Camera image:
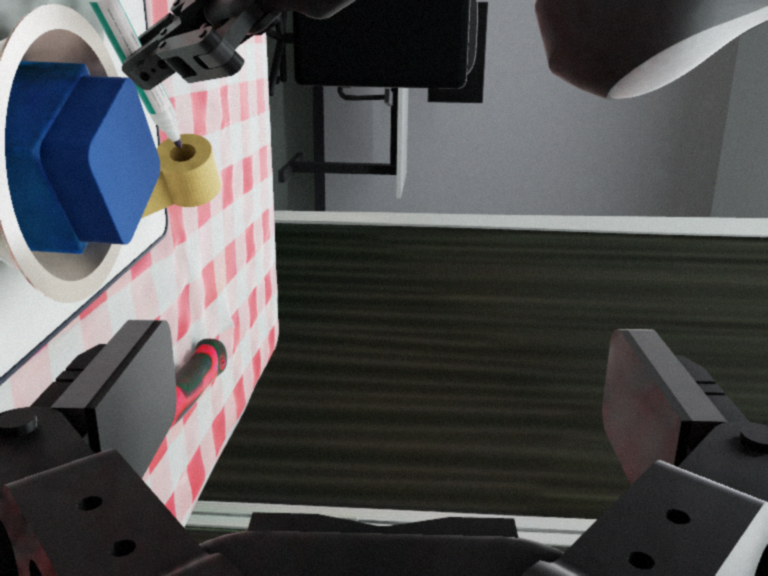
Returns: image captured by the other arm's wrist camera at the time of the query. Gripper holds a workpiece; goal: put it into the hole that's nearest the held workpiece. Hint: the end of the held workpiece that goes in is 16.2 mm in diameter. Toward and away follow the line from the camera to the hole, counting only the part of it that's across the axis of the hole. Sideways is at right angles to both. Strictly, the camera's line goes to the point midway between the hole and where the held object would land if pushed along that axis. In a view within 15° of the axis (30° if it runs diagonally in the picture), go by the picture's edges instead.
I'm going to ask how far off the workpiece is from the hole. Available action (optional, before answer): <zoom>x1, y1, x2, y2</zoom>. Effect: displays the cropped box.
<zoom>110, 70, 240, 200</zoom>
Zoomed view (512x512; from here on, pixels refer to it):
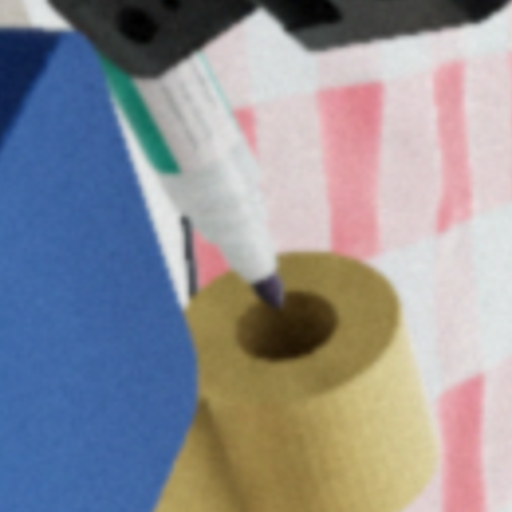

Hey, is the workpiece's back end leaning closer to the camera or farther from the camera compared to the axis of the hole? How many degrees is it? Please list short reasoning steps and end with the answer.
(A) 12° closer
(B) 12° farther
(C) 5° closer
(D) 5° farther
If it were straight, the workpiece would be seen about 51° from end-on
It's seen about 56° from end-on
Its back end leans 56 - 51 = 5° farther from the camera, so its leading end points closer to the camera
Answer: D

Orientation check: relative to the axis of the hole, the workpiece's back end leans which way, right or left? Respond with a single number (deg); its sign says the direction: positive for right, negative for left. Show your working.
Leading end at [278, 306]
30 mm back along its center line: [208, 172]
If it were straight, that would be at [236, 172]
The difference has a component of 26.5 px left
At about 6.01 px/mm, that's 26.5 / 6.01 = 4.4 mm
Its back end leans asin(4.4 / 30) = 8° that way, so its leading end points right
Answer: -8

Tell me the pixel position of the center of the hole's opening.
[286, 325]

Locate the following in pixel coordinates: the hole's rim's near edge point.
[296, 358]

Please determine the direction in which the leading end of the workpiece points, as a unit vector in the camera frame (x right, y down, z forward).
[0.20, 0.62, 0.76]

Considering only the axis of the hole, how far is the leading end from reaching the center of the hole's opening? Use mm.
4.8 mm

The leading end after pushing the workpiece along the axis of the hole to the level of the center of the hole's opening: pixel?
[285, 327]
